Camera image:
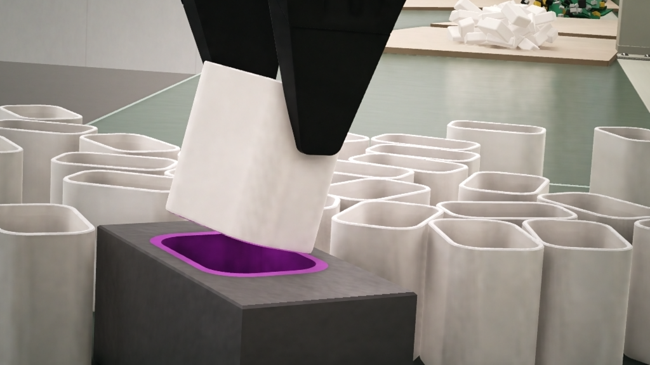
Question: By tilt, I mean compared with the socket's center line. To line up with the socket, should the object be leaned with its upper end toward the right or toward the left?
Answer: Its upper end should be leaned toward the left.
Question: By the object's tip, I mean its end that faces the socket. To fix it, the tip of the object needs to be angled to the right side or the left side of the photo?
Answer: It needs to be angled to the right side.
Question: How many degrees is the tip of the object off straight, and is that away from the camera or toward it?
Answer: 6°, toward the camera
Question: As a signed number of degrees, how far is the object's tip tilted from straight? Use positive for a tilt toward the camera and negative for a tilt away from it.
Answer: +6°
